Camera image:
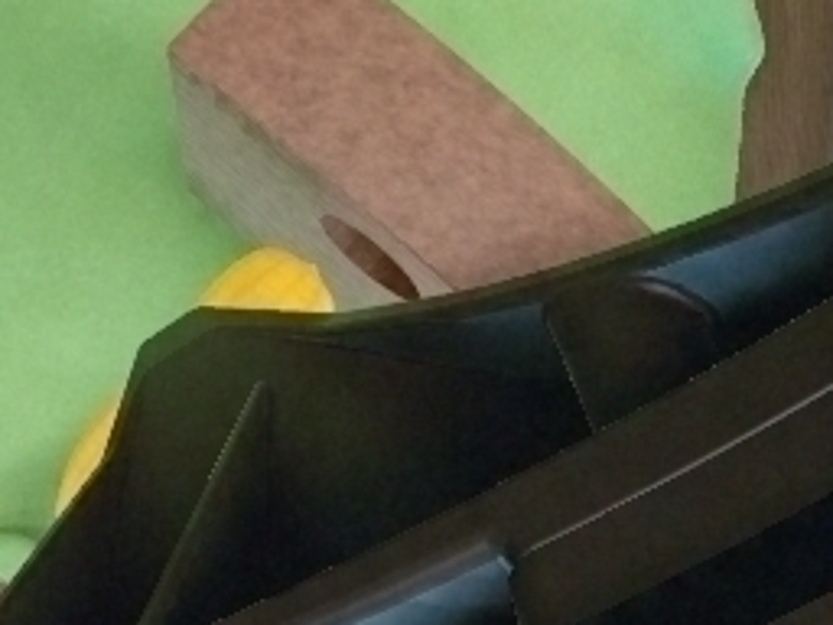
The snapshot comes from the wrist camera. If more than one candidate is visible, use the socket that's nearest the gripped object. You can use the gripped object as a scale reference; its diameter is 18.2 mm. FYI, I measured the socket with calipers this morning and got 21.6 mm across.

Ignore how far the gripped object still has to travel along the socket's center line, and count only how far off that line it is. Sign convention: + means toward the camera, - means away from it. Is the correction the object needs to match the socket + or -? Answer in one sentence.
The correction is -.
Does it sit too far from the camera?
No.
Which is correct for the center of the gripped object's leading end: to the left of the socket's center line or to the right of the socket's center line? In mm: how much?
6 mm left
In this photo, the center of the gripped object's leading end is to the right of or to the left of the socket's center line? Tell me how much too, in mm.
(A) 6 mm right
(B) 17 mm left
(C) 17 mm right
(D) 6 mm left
D
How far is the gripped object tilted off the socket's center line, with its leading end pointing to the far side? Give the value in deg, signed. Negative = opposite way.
-4
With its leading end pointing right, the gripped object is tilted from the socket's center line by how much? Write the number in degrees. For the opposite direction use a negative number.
3
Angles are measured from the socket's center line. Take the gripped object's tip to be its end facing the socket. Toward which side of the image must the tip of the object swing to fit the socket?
Left
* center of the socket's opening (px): (369, 258)
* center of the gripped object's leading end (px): (314, 264)
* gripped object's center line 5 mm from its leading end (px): (291, 287)
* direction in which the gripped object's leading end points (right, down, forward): [0.69, -0.72, -0.06]
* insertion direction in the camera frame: [0.65, -0.76, 0.01]
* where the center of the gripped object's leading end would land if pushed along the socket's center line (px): (352, 220)
